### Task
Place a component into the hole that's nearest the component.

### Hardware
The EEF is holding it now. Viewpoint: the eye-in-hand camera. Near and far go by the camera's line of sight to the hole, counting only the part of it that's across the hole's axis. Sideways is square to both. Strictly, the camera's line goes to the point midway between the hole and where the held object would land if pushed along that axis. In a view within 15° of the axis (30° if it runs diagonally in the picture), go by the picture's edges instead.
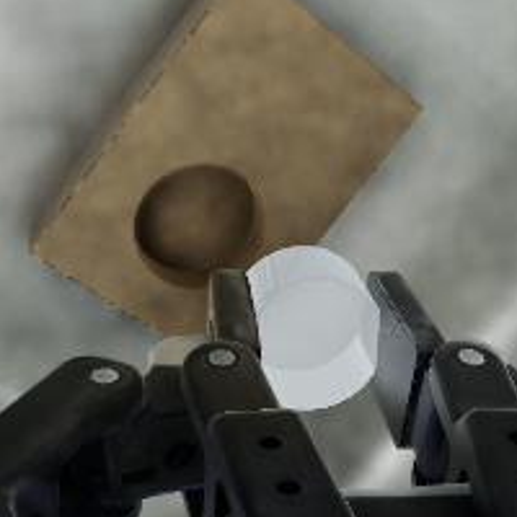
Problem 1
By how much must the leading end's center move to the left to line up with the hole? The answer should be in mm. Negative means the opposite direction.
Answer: +10.2

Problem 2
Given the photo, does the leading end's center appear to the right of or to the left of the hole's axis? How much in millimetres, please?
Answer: right, 10.2 mm

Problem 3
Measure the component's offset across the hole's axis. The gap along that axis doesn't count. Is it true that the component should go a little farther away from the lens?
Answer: No

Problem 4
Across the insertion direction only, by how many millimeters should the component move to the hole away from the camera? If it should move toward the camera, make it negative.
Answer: -19.1 mm

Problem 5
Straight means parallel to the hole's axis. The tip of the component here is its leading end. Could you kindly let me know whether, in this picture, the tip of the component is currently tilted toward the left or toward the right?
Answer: The tip is tilted toward the right.

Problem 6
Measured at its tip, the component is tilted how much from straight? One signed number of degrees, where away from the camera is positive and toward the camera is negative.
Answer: +6°

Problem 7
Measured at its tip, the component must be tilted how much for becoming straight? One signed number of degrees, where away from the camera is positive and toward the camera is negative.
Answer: -6°

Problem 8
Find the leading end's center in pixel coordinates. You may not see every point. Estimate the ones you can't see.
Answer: (299, 310)

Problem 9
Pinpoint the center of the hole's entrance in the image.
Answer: (200, 228)

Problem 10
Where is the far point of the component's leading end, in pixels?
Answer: (327, 362)

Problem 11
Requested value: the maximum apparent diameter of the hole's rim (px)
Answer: 134 px

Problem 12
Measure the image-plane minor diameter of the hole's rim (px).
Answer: 122 px

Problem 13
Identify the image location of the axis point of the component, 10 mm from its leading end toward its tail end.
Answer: (307, 330)

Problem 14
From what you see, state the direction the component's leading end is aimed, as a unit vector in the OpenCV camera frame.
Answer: [0.00, -0.32, 0.95]

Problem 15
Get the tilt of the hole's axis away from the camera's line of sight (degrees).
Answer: 23°

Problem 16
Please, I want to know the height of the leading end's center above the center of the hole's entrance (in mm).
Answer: 21.9 mm

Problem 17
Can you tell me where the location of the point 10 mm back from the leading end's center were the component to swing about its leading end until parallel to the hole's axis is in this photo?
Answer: (312, 332)

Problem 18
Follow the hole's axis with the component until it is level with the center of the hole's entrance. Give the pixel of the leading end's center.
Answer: (273, 270)

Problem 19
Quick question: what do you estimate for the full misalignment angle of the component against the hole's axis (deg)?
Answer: 8°
